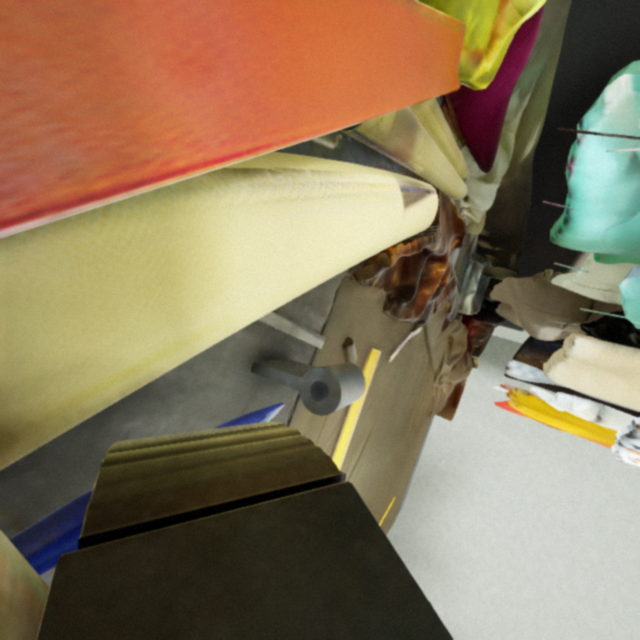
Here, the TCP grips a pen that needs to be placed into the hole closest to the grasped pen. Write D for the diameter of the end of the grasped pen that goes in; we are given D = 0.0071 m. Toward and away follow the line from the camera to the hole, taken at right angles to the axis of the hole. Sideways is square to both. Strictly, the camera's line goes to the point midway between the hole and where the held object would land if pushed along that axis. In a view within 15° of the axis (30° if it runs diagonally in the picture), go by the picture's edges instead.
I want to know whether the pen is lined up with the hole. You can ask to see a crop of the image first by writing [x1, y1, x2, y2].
[260, 350, 370, 460]
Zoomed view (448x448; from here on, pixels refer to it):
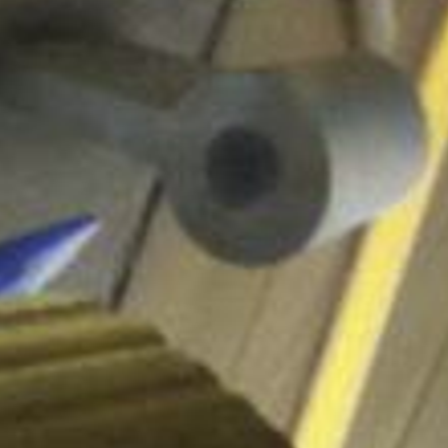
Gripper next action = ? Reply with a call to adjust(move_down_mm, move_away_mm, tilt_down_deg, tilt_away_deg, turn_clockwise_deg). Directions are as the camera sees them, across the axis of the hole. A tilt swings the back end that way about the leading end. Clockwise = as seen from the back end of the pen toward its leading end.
adjust(-0.3, -0.2, -8, -8, 0)
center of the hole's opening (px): (242, 168)
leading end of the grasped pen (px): (93, 221)
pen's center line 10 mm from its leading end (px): (14, 268)
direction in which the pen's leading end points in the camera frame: [0.52, -0.14, 0.84]
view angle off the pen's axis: 44.3°
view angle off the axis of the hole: 28.6°
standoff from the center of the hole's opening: 27 mm
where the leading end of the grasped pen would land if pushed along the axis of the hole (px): (241, 171)
